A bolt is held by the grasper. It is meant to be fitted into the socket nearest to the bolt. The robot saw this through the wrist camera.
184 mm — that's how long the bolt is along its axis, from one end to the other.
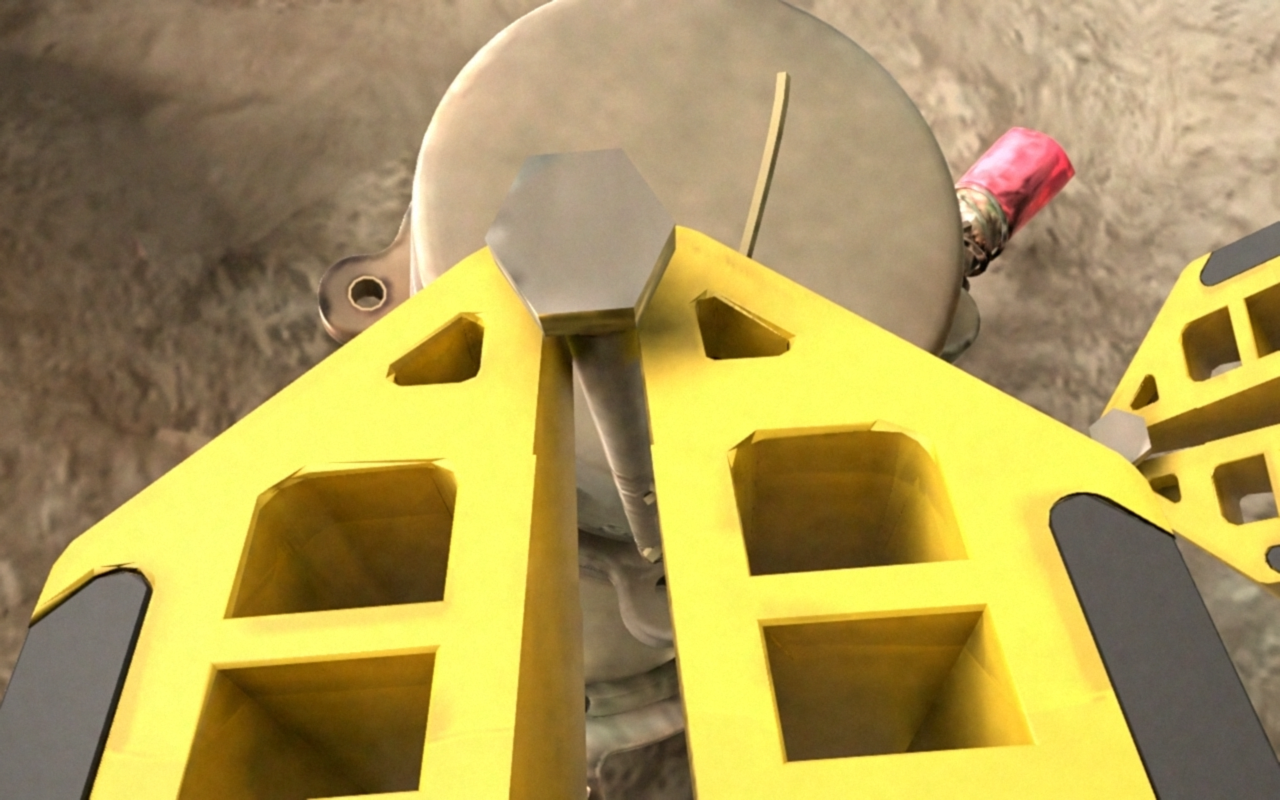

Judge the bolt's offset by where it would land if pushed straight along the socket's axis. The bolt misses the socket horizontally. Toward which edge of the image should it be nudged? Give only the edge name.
right

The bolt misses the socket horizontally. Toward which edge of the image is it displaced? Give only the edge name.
left

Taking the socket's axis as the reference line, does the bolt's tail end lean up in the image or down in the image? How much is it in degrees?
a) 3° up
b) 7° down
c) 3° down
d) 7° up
b

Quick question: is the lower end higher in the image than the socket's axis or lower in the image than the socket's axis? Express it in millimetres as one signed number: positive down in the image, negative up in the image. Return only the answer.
-2.1

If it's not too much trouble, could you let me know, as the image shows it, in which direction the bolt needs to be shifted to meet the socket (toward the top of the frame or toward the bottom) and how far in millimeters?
Toward the bottom of the frame, 2.1 mm

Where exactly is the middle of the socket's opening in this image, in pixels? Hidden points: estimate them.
(670, 589)

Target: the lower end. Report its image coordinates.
(654, 549)

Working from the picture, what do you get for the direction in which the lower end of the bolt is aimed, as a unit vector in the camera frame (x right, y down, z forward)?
[0.03, 0.20, 0.98]

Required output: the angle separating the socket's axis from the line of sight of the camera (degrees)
15°

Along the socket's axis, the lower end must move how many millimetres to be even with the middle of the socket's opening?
Unclear when looking along the axis: about 0 to 30 mm. A side view would help.
